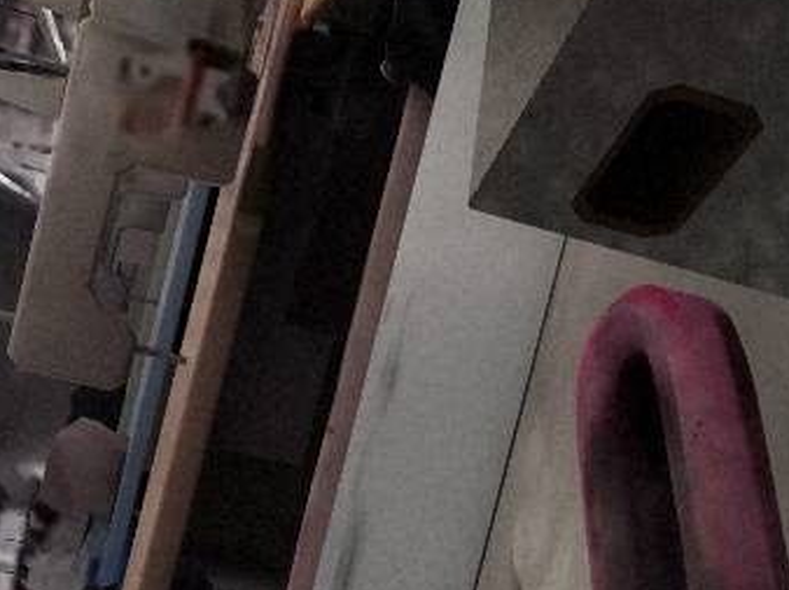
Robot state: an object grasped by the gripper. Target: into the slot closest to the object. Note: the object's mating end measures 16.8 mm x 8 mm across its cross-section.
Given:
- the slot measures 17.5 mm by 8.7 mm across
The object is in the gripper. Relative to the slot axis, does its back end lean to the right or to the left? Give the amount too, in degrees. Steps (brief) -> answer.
Leading end at [643, 302]
20 mm back along its center line: [682, 526]
If it were straight, that would be at [631, 528]
The difference has a component of 51.2 px to the right
At about 13.33 px/mm, that's 51.2 / 13.33 = 3.8 mm
Its back end leans asin(3.8 / 20) = 11° that way, so its leading end points to the left
Final answer: 11 degrees right
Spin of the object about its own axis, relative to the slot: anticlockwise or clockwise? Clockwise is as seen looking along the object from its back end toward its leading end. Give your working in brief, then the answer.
Across its leading end, its midline runs from [604, 293] to [682, 311]
Matched to the slot, that would run from [600, 298] to [686, 307]
So it's rolled about 10° clockwise
Final answer: clockwise
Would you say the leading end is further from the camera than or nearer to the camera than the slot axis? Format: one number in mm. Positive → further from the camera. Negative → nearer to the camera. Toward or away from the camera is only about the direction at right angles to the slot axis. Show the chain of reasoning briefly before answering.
Leading end at [643, 302], slot at [663, 167]
Gap along the axis ≈ 16.0 mm
Pushed straight in, it lands at [652, 143]
Its miss has a component of 24.1 px nearer to the camera
Scale that way ≈ 7.24 px/mm
Offset = 24.1 / 7.24 = 3.3 mm
Final answer: -3.3
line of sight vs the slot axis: 53 degrees
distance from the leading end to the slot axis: 3.5 mm
